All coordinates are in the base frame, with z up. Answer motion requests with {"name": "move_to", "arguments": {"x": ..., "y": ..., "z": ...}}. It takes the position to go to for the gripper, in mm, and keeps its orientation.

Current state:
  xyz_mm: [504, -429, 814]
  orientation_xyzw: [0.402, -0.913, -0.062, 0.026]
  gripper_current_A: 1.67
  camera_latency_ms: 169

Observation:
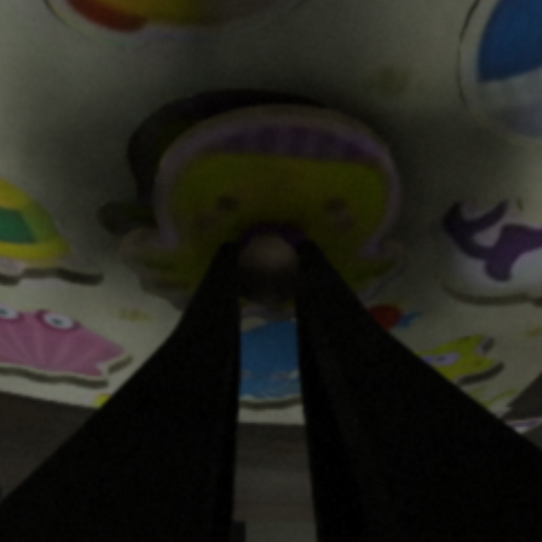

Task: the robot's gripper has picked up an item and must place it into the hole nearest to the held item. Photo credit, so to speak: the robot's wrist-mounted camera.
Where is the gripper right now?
[504, -429, 814]

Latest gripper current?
1.67 A

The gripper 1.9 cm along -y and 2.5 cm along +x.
{"name": "move_to", "arguments": {"x": 529, "y": -448, "z": 814}}
